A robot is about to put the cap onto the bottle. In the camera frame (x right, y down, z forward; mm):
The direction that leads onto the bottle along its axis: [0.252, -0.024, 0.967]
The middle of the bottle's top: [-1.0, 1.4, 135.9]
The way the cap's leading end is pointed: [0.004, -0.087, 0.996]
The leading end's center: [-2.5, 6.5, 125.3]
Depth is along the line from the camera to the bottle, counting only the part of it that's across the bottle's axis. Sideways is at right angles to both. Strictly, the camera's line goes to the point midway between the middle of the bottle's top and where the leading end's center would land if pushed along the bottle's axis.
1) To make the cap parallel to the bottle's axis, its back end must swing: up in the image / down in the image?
Up
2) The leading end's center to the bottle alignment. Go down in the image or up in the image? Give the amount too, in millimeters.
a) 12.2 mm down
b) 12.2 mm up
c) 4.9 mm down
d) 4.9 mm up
d
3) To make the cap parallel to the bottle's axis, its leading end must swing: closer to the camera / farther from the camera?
Closer
